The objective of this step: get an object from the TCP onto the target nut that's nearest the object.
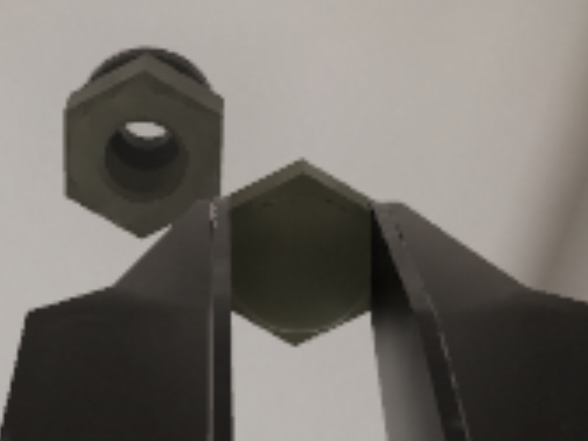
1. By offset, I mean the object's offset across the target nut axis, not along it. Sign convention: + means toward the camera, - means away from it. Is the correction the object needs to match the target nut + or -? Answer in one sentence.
The correction is +.
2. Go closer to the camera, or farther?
Closer.
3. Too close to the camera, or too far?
Too far.
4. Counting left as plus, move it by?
13.3 mm
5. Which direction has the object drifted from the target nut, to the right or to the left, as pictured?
It has drifted to the right.
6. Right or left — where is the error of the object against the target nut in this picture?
Right
